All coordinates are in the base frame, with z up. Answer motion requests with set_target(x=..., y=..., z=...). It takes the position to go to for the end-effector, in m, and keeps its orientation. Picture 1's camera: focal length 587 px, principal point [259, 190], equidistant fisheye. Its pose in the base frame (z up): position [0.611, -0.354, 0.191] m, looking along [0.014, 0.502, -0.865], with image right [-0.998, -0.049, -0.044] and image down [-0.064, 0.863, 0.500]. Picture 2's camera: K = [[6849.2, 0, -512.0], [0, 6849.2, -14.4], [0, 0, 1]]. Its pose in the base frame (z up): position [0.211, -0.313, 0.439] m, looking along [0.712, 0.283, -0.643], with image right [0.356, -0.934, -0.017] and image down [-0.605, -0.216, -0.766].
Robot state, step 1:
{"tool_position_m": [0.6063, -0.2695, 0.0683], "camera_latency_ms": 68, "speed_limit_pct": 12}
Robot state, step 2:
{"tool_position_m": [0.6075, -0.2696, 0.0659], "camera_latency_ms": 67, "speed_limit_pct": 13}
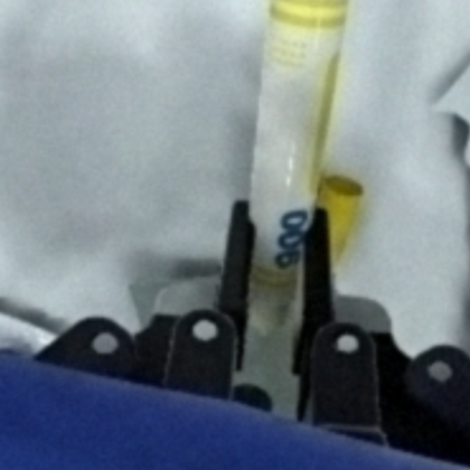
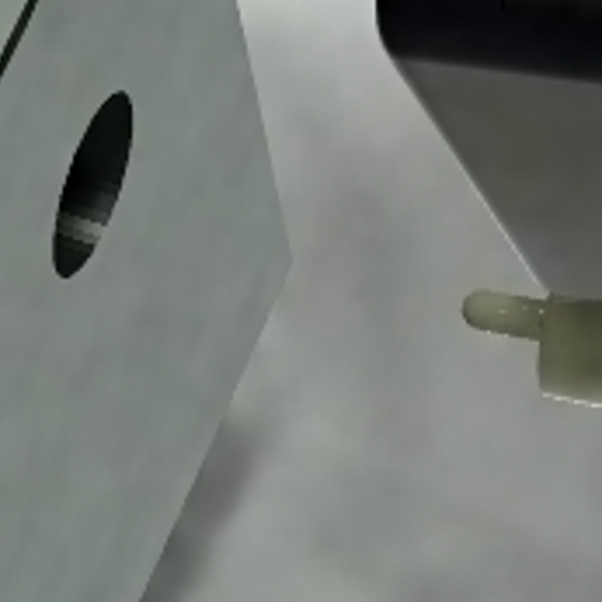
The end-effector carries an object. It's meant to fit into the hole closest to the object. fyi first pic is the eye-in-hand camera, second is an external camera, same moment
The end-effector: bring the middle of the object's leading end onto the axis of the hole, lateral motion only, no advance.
set_target(x=0.6069, y=-0.2695, z=0.0665)
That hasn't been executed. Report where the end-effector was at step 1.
[0.6063, -0.2695, 0.0683]
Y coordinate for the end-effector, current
-0.2696 m
